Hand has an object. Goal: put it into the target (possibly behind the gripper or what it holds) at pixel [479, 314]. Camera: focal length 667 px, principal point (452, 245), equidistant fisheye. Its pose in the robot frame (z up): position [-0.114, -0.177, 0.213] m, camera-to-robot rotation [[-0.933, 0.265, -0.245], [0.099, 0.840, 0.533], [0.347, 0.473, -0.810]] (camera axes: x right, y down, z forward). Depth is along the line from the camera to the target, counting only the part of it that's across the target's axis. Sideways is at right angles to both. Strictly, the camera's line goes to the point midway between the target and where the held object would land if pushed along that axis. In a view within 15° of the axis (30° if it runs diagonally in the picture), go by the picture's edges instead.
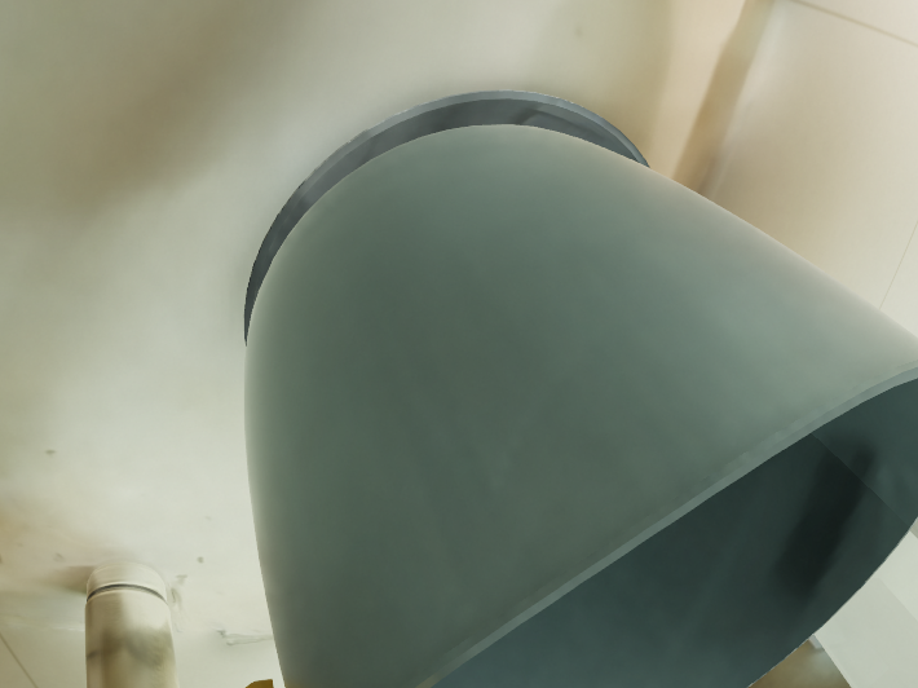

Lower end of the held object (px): (462, 325)
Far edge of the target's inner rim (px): (552, 427)
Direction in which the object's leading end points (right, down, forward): [-0.36, -0.48, 0.80]
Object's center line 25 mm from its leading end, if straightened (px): (489, 367)
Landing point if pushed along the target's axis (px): (451, 307)
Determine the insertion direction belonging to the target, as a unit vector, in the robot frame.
[0.00, 0.00, -1.00]
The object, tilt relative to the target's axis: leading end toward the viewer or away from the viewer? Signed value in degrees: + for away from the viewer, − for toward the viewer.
-1.0
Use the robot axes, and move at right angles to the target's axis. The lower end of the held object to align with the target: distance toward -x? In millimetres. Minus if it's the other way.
10.8
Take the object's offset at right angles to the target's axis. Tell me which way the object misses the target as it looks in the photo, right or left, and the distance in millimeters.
Left, 7.4 millimeters
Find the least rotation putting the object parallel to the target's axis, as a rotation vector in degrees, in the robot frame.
[1, 1, 0]
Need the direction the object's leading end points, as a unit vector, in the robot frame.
[0.02, -0.01, -1.00]
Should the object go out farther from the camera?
Yes
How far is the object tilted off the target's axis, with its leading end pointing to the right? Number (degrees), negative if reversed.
-0.6
